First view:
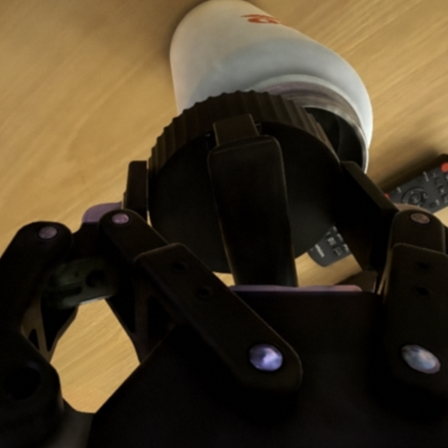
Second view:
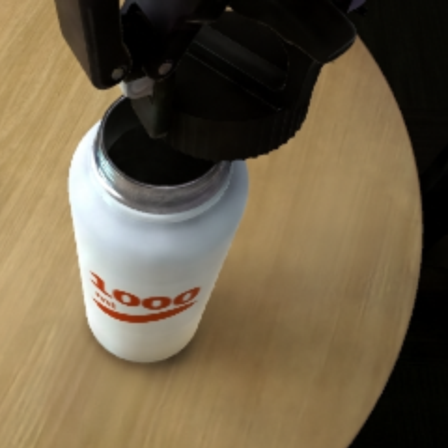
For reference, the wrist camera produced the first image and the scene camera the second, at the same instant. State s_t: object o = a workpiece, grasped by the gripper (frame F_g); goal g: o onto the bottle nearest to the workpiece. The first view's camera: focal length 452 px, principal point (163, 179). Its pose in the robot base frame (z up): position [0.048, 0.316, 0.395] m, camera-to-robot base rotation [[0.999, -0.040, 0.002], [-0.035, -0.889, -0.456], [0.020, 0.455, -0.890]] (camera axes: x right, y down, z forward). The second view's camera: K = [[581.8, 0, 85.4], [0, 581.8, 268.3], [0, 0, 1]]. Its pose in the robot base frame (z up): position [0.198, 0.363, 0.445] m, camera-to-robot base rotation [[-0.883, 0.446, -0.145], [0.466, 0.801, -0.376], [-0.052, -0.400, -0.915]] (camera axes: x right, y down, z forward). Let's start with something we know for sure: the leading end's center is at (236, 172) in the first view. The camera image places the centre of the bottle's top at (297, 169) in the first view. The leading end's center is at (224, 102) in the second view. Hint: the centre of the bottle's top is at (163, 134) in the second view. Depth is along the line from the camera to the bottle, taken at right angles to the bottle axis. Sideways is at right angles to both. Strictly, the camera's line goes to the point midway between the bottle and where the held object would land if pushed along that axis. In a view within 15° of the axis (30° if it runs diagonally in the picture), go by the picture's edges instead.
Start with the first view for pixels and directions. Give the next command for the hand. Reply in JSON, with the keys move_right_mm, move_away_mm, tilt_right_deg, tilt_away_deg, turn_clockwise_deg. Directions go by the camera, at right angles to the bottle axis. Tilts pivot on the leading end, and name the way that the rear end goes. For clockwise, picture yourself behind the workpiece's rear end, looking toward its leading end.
{"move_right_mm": 21.3, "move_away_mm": 17.0, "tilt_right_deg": 5, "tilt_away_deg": -8, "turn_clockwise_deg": 0}
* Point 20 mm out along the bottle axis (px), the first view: (313, 193)
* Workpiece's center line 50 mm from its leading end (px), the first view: (262, 271)
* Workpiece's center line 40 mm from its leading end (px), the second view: (232, 20)
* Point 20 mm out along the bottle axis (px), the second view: (166, 104)
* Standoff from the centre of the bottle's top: 10 mm
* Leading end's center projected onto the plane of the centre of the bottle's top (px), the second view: (220, 117)
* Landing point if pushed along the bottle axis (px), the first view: (232, 161)

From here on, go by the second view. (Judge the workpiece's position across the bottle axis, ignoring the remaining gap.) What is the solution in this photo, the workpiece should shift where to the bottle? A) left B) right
A

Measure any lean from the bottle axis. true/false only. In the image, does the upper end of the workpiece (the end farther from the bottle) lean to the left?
true
